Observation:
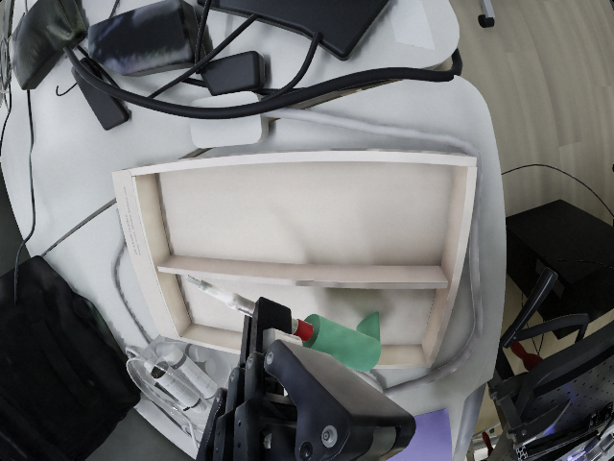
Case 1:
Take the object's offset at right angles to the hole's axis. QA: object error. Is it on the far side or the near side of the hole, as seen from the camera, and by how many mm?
Near side, 7.2 mm
